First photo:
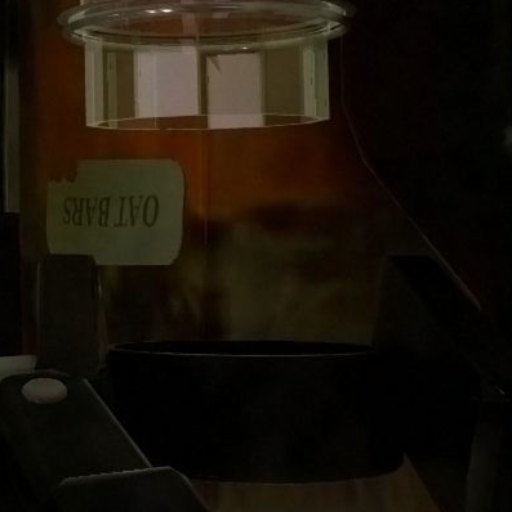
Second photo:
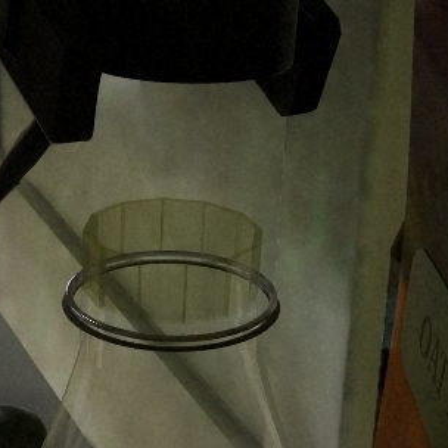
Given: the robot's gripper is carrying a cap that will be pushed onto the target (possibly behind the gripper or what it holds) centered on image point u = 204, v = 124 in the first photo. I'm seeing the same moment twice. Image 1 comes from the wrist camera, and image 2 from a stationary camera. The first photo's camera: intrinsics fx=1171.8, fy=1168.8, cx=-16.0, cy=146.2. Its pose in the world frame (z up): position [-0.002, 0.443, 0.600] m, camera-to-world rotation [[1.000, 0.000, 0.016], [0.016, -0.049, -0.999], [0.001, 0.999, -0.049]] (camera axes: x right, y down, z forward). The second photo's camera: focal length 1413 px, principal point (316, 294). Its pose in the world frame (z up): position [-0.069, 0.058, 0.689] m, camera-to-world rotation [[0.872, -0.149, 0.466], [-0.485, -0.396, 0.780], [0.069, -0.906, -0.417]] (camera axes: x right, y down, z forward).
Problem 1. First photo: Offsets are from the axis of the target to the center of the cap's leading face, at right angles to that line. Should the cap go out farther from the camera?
Yes
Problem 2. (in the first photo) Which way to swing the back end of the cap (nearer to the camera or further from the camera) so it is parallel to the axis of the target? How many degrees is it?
further, 3°
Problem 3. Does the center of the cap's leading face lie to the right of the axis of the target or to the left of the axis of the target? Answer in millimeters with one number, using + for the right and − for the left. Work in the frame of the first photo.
4.9
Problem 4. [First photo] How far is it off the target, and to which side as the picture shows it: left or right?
4.9 mm to the right
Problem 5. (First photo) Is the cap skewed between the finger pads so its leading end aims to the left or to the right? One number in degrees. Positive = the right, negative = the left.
-1
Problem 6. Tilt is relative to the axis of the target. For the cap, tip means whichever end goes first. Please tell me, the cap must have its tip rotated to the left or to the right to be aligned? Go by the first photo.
To the right.
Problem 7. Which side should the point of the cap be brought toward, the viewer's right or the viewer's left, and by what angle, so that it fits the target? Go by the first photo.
The viewer's right, 2°
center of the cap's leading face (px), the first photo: (243, 344)
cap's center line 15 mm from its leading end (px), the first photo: (247, 458)
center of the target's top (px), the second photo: (173, 229)
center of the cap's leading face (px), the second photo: (187, 61)
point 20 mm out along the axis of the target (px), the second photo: (176, 125)
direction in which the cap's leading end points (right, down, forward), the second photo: [-0.05, 0.93, 0.36]
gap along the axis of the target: 30.2 mm
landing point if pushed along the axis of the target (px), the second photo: (182, 217)
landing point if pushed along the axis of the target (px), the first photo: (240, 121)
